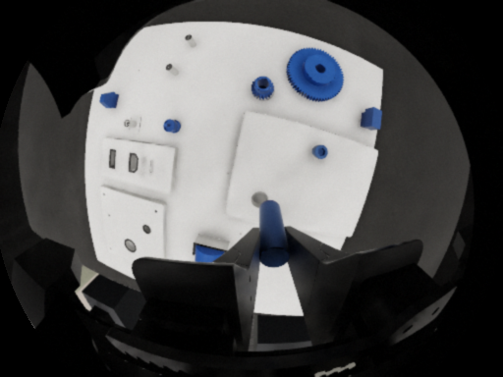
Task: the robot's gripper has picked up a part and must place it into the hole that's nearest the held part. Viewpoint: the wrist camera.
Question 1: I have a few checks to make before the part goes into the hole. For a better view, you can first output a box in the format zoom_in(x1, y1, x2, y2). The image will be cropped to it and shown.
zoom_in(200, 180, 320, 300)
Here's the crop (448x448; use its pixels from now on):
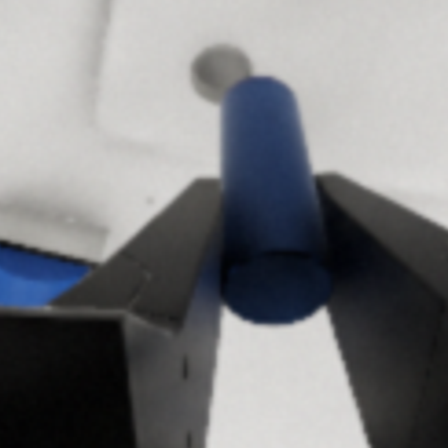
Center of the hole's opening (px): (221, 74)
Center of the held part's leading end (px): (259, 109)
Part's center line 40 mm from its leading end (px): (272, 245)
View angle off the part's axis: 31.4°
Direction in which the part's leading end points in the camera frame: [0.03, -0.42, 0.91]
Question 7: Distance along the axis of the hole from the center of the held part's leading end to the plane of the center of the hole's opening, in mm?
Can't tell exactly from this far: probably 34 to 52 mm. A closer look would settle it.
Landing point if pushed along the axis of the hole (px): (246, 53)
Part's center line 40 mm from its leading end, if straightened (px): (279, 204)
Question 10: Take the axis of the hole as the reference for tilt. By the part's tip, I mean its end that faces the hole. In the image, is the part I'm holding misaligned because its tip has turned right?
Yes
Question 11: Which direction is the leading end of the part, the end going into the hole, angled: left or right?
right
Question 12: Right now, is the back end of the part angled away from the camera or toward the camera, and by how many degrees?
Away from the camera, 10.7 degrees
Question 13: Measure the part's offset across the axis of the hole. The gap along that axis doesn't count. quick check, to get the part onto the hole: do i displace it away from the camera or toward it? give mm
away from the camera, 4.9 mm
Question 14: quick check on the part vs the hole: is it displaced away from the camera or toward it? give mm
toward the camera, 4.9 mm
